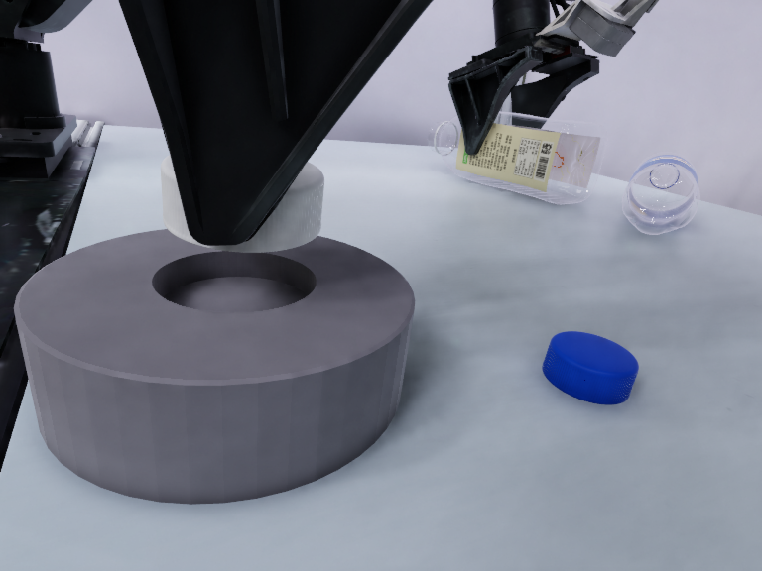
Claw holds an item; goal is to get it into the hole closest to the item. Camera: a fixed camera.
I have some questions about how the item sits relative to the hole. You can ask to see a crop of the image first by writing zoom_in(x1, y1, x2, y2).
zoom_in(10, 50, 360, 400)
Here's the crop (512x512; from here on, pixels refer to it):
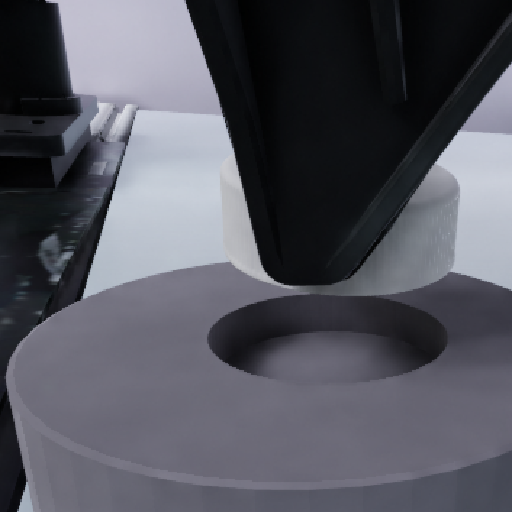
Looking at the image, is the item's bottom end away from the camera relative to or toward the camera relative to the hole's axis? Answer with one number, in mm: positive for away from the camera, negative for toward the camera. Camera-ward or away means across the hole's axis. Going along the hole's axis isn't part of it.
-0.6
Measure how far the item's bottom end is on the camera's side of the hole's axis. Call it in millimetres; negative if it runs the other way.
0.6
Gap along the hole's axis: 17.9 mm
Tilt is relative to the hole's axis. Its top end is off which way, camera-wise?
Toward the camera.
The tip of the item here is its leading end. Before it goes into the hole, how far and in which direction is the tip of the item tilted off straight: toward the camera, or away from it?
6° away from the camera
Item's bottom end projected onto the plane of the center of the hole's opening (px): (344, 333)
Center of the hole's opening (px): (333, 332)
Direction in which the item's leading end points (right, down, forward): [-0.15, 0.87, 0.47]
